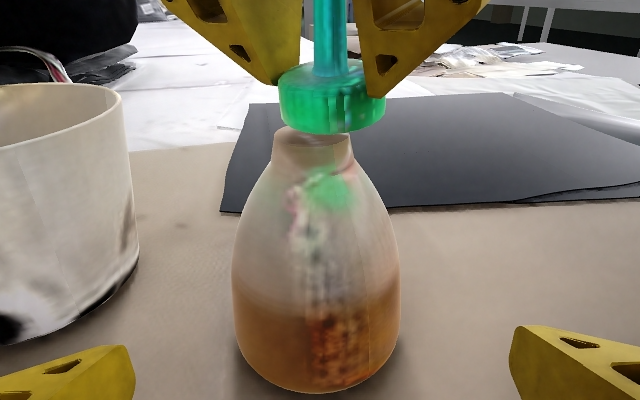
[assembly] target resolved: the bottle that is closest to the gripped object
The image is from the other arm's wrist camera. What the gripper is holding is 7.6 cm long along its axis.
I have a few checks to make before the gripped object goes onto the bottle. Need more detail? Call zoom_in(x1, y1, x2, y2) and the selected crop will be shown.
zoom_in(220, 0, 450, 230)
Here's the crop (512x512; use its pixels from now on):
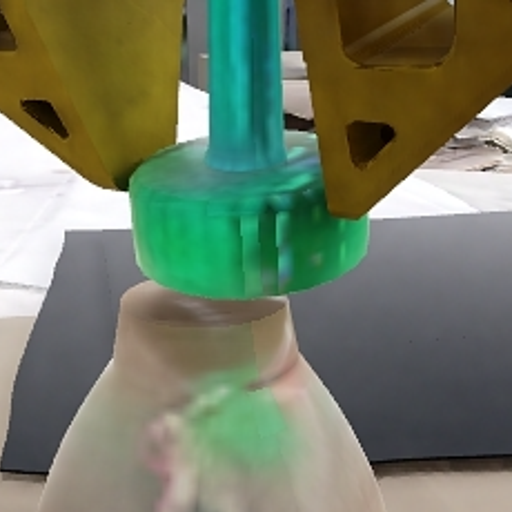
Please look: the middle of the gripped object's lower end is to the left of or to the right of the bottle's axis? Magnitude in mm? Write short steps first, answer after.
Lower end at x=251, y=251, bottle at x=204, y=296
Gap along the axis ≈ 6.9 mm
Pushed straight on, it lands at x=251, y=299
Its miss has a component of 47.0 px right
Scale that way ≈ 6.96 px/mm
Offset = 47.0 / 6.96 = 6.8 mm
Answer: 6.8 mm right
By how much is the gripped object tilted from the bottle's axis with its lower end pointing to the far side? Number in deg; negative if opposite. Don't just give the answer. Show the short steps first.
If it were straight, the gripped object would be seen about 73° from end-on
It's seen about 67° from end-on
Its tail end leans 73 - 67 = 6° to the near side, so its lower end points to the far side
Answer: 6
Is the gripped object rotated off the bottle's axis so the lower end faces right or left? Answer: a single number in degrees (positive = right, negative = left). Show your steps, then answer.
Lower end at x=251, y=251
20 mm back along its center line: x=242, y=100
If it were straight, that would be at x=252, y=97
The difference has a component of 10.4 px left
At about 7.92 px/mm, that's 10.4 / 7.92 = 1.3 mm
Its tail end leans asin(1.3 / 20) = 4° that way, so its lower end points right
Answer: 4
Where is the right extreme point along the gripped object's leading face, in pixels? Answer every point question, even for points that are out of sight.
x=367, y=243
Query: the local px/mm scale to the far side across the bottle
2.4
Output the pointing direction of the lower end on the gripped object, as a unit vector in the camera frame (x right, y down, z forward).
[0.08, 0.81, 0.58]
